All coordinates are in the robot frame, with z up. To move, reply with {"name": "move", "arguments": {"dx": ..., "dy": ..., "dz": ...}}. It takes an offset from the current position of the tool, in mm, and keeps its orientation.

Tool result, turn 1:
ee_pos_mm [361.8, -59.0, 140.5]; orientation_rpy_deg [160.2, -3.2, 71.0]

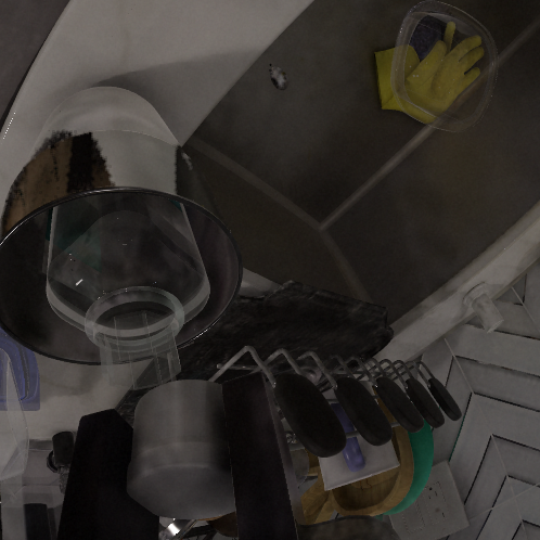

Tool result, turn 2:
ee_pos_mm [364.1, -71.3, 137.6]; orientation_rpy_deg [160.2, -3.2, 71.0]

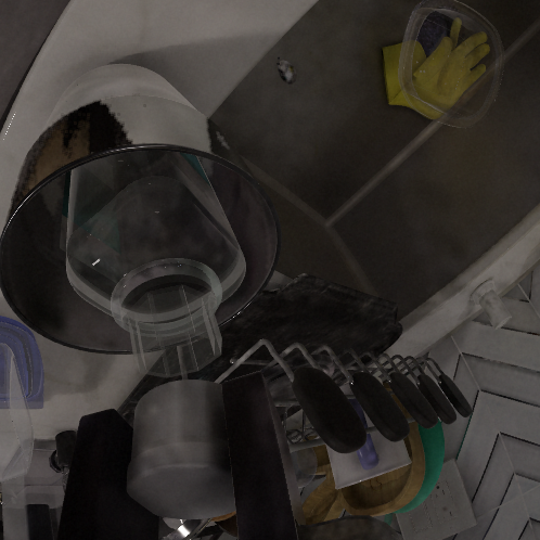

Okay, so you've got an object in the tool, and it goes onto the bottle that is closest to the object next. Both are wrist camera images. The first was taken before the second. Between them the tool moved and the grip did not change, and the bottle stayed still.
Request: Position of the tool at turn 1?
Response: [361.8, -59.0, 140.5]
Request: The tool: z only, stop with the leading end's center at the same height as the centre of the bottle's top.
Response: {"name": "move", "arguments": {"dx": 0.0, "dy": 0.0, "dz": -9.0}}
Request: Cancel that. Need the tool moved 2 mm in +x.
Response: {"name": "move", "arguments": {"dx": 2.0, "dy": 0.0, "dz": 0.0}}
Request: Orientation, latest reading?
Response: [160.2, -3.2, 71.0]
